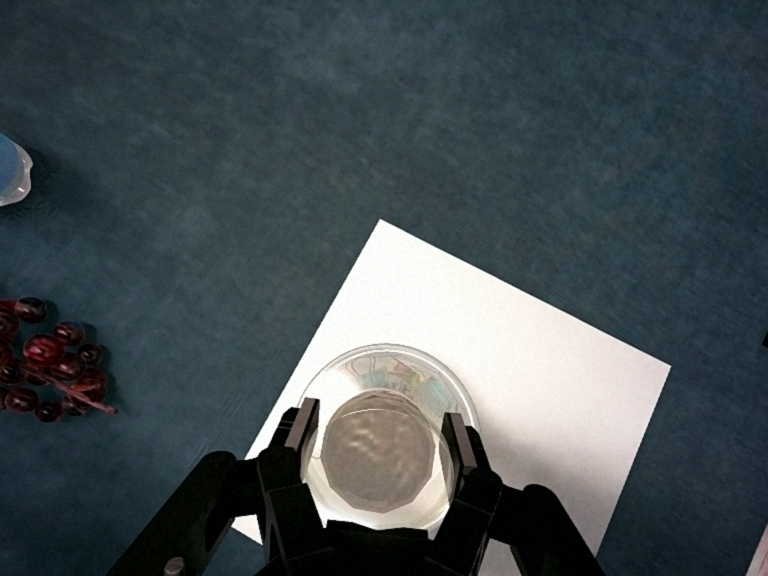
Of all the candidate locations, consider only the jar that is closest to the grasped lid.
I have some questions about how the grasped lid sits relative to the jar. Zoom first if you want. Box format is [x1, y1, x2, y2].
[180, 286, 470, 576]
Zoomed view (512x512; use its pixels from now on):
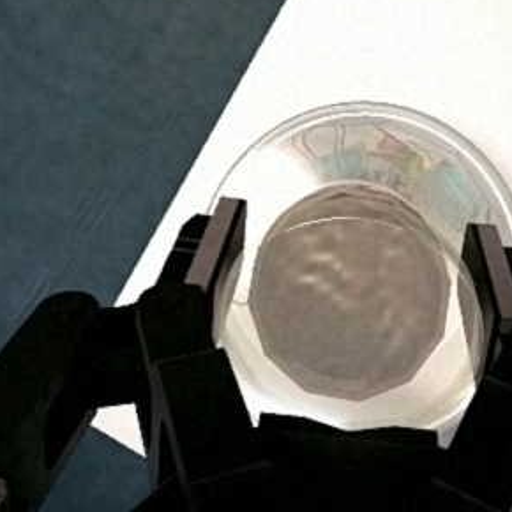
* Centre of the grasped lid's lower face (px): (349, 319)
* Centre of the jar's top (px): (349, 291)
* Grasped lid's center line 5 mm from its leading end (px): (349, 332)

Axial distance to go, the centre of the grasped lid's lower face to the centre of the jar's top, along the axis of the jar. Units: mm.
Hard to tell when looking along the axis: roughly 6 to 29 mm. A look from the side would help.
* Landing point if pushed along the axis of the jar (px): (349, 302)
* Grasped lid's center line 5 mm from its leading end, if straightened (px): (349, 323)

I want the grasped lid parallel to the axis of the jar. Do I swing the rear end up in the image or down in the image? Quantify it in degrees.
Up, 23°

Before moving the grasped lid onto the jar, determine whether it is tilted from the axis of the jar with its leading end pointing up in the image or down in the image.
Up

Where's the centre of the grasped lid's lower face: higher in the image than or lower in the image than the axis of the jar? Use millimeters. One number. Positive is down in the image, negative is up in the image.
2.7

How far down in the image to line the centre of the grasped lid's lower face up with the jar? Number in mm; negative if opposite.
-2.7

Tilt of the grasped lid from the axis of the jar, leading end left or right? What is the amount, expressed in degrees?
Right, 1°
